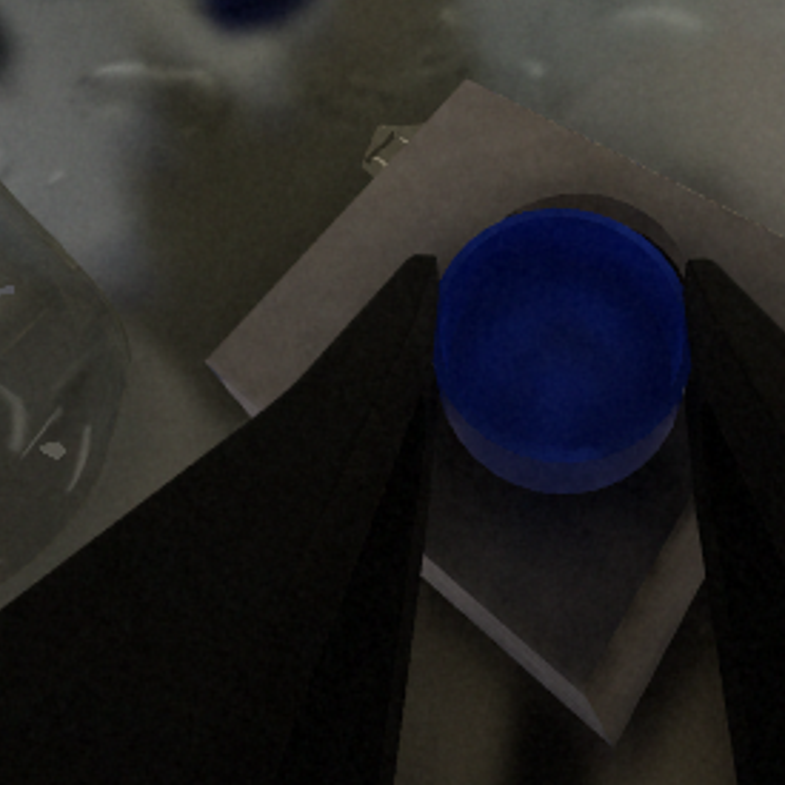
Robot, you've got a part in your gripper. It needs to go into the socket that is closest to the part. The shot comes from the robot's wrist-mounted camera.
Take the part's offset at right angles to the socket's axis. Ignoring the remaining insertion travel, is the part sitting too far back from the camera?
No.

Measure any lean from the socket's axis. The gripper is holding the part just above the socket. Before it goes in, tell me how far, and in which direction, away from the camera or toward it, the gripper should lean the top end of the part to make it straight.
2 degrees, away from the camera

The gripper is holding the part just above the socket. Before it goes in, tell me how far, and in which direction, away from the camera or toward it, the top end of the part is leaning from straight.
2 degrees, toward the camera

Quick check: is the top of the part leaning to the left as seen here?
No.

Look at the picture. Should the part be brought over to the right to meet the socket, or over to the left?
right

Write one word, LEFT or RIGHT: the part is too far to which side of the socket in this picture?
LEFT

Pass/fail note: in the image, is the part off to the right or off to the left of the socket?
Off to the left
